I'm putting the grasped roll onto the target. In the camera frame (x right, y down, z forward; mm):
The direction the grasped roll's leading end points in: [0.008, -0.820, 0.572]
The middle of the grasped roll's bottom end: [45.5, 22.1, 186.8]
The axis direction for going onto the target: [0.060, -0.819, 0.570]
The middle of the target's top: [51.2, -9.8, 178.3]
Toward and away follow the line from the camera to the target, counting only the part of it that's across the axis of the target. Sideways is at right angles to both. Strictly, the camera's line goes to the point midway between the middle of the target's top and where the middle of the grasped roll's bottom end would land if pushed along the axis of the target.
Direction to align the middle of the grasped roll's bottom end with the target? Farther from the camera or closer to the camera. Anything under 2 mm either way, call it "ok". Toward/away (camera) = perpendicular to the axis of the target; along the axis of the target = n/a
Closer

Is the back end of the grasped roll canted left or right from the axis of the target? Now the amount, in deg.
Right, 3 deg

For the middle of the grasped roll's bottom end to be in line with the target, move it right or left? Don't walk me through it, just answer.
Right
